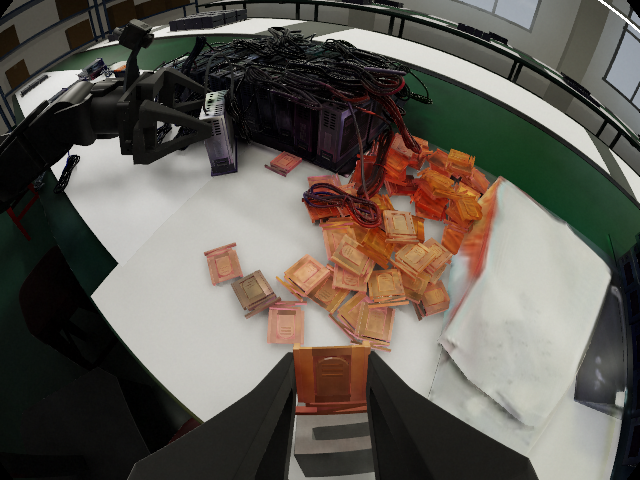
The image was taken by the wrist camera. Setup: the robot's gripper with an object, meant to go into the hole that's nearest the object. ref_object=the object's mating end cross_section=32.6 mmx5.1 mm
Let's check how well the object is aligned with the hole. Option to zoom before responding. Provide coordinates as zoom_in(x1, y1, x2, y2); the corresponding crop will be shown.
zoom_in(210, 260, 410, 460)
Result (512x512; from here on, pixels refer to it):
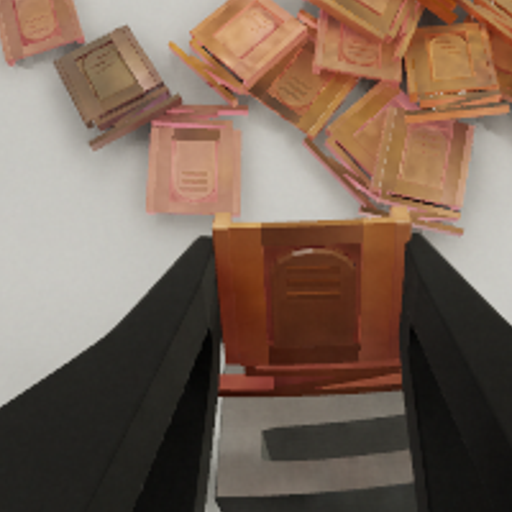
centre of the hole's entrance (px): [358, 437]
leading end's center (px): [313, 388]
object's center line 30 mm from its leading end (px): [312, 251]
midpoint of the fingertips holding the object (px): [309, 264]
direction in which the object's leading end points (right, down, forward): [0.03, 0.99, 0.16]
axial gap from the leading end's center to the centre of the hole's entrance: 16.0 mm
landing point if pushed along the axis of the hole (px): [322, 432]
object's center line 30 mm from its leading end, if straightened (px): [293, 274]
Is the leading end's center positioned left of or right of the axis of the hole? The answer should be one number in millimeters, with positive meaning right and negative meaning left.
-6.4
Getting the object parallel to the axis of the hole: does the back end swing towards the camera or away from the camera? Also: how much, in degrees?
towards, 9.2°
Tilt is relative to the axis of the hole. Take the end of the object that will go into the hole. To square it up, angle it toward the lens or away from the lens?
Away from the lens
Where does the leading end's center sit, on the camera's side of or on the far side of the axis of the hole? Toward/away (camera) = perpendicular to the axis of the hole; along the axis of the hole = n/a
far side
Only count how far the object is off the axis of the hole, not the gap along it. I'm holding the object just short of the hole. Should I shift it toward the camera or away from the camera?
I should shift it toward the camera.
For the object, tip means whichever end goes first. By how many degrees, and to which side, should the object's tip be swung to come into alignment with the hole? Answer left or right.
6.1 degrees, right
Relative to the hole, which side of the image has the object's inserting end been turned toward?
Left
